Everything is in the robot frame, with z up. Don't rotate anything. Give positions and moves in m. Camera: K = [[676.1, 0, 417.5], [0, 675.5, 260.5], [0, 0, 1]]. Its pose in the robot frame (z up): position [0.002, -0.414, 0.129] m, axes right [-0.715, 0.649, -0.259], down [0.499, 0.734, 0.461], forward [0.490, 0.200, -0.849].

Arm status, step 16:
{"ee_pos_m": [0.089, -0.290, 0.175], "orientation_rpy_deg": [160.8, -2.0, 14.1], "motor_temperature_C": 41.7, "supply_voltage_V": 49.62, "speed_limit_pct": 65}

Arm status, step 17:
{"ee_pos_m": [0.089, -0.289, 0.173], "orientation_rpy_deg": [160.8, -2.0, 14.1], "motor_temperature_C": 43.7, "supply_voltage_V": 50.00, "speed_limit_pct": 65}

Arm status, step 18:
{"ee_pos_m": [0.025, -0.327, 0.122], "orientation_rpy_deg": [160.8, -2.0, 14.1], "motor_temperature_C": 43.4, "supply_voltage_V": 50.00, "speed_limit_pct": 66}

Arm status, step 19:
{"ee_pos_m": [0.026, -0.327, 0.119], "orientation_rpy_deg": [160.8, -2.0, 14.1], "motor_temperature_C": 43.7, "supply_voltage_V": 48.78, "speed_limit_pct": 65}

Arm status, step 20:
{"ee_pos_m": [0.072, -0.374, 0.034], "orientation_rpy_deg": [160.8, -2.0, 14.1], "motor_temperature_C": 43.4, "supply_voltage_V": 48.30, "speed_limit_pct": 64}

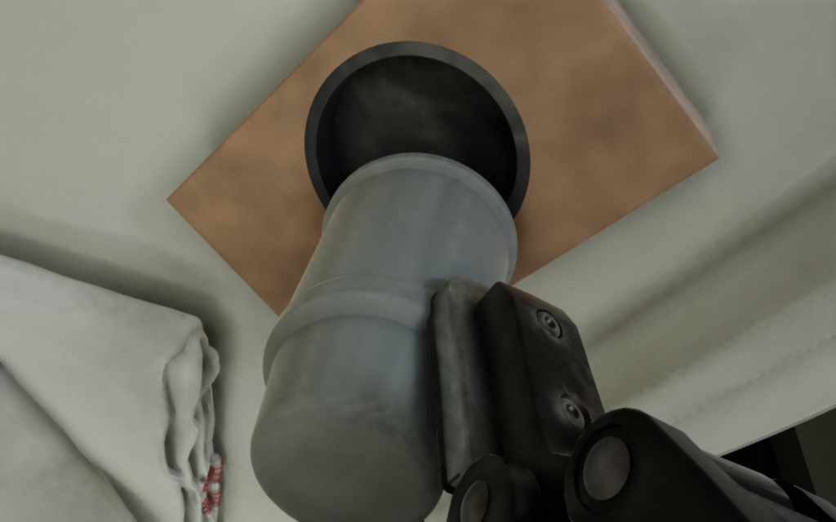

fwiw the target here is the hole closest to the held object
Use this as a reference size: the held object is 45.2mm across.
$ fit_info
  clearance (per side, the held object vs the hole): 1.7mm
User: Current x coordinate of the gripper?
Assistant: 0.072
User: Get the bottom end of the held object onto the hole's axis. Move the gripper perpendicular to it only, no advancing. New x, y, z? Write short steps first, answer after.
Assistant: Now at [0.072, -0.374, 0.034]
Move by [-0.008, -0.015, 0.000]
x: 0.072 - 0.008 = 0.064
y: -0.374 - 0.015 = -0.389
z: 0.034 + 0.000 = 0.034
Final answer: [0.064, -0.389, 0.034]
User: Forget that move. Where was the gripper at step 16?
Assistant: [0.089, -0.290, 0.175]
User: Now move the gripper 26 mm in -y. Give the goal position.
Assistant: [0.072, -0.400, 0.034]
